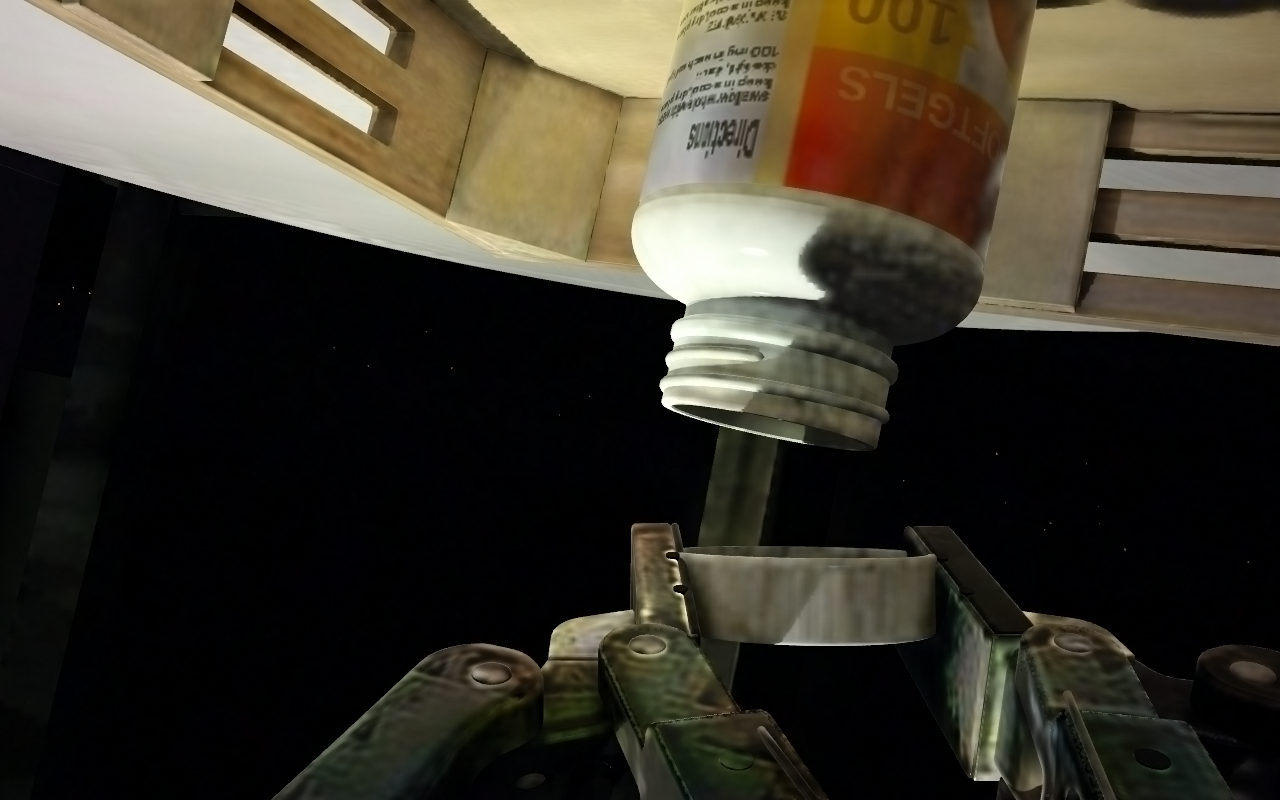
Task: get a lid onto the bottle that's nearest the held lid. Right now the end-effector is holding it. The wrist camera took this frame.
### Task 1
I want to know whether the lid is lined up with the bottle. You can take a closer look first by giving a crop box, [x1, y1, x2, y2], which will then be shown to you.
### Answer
[590, 170, 1160, 740]
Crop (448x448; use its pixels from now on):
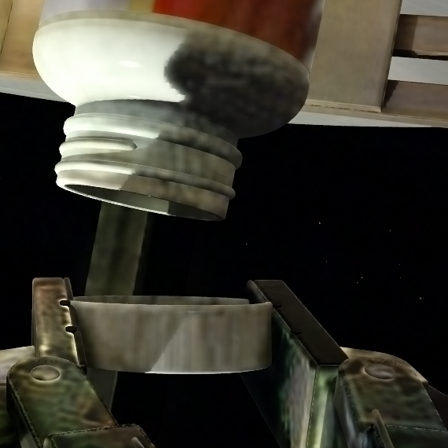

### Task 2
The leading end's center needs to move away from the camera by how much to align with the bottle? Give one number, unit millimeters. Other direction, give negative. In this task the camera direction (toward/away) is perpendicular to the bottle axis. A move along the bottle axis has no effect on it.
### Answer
+5.6

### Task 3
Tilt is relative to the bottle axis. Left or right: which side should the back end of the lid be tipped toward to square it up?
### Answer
Left

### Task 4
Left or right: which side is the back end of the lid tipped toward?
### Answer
Right

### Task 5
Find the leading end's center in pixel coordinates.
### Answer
(164, 300)

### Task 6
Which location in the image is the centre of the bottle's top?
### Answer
(139, 202)

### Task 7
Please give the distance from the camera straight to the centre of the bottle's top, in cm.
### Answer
16.9 cm

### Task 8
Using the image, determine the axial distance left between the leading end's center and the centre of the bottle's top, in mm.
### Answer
18.0 mm

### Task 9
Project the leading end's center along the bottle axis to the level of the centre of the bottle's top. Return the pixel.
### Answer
(183, 208)

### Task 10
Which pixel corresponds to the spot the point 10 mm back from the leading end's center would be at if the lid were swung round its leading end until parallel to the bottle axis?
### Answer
(154, 351)
